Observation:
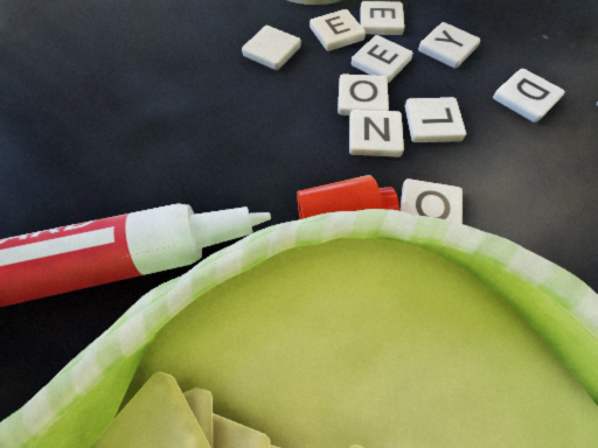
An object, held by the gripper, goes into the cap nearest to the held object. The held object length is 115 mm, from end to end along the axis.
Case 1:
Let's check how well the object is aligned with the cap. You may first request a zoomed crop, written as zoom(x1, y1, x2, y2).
zoom(150, 120, 310, 280)
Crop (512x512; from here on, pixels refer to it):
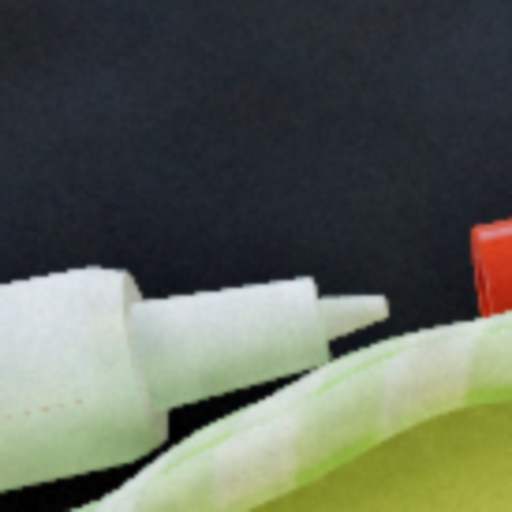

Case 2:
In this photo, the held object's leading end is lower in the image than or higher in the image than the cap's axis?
higher

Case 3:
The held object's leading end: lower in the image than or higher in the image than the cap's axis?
higher

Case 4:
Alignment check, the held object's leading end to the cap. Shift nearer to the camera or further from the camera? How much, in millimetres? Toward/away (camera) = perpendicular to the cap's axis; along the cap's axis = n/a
Can't tell exactly from this view: probably between 6.0 mm nearer and 14.0 mm further. A closer look or another angle would help.

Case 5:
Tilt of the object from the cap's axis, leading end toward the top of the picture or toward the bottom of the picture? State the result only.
up

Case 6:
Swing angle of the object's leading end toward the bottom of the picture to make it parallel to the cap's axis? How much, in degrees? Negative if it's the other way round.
2

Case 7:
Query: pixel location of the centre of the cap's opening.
[486, 313]

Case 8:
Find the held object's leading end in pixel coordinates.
[386, 306]

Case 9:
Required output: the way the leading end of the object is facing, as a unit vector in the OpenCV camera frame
[0.97, -0.21, 0.13]

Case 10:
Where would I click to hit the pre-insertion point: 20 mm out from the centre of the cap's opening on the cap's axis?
[272, 350]

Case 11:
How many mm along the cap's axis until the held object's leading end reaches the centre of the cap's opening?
9.0 mm

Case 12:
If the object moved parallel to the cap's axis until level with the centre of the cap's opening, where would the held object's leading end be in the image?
[482, 289]

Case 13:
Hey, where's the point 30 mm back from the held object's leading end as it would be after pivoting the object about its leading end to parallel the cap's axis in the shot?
[61, 361]

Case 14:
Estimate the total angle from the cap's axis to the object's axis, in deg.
5 degrees
